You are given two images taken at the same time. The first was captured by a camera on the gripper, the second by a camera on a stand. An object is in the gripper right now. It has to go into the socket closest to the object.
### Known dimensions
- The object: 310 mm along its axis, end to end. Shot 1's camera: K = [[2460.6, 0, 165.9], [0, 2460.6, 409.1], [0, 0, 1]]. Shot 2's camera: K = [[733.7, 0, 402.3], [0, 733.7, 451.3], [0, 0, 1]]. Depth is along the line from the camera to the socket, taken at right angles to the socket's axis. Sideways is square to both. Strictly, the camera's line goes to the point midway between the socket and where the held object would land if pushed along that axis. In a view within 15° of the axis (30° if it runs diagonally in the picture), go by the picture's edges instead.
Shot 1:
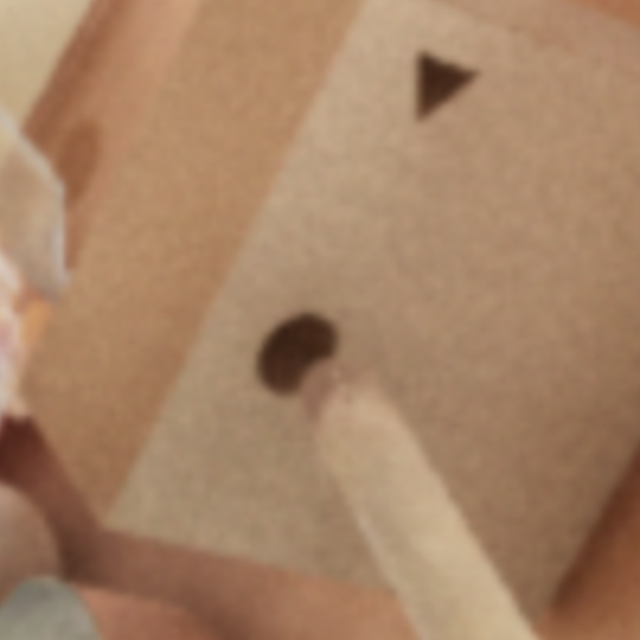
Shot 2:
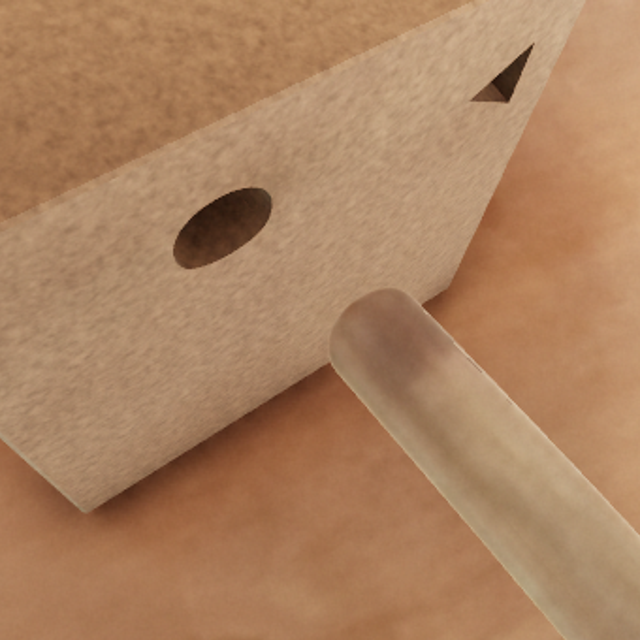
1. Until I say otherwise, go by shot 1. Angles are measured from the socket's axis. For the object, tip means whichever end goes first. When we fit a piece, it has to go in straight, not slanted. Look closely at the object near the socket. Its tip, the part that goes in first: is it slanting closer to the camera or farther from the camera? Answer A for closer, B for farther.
B
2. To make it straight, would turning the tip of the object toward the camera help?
Yes
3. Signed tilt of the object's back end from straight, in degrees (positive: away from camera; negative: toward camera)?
-9°
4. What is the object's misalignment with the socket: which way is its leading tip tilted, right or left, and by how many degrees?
Right, 5 degrees
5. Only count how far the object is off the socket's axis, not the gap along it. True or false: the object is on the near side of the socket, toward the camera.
True
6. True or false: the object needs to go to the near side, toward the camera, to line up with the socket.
False
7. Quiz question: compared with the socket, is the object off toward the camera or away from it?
Toward it
